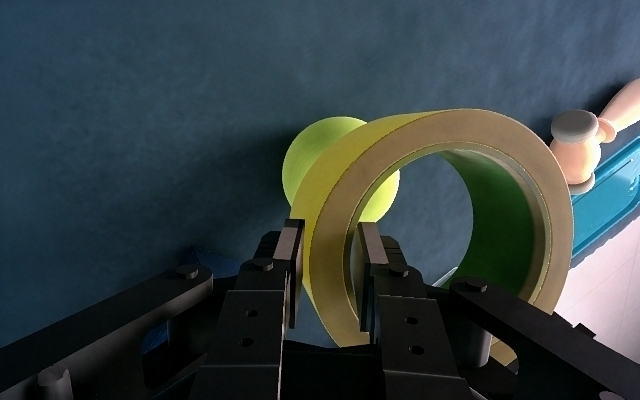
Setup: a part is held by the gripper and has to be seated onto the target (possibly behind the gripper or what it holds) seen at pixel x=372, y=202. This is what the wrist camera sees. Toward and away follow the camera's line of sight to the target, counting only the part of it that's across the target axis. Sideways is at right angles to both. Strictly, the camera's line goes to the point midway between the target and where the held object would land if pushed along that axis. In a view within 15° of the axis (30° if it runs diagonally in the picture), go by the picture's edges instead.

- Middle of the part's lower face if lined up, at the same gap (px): (399, 225)
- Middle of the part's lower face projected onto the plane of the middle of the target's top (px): (372, 202)
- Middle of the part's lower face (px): (399, 225)
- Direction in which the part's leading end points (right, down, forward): [-0.21, -0.15, 0.97]

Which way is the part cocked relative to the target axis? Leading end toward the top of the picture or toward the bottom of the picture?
Down
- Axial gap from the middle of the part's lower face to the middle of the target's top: 22.5 mm

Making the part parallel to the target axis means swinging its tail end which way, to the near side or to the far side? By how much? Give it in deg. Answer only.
26 degrees to the far side

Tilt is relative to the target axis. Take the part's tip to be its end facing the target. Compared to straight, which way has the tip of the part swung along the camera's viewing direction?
Away from the camera
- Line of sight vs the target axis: 47 degrees
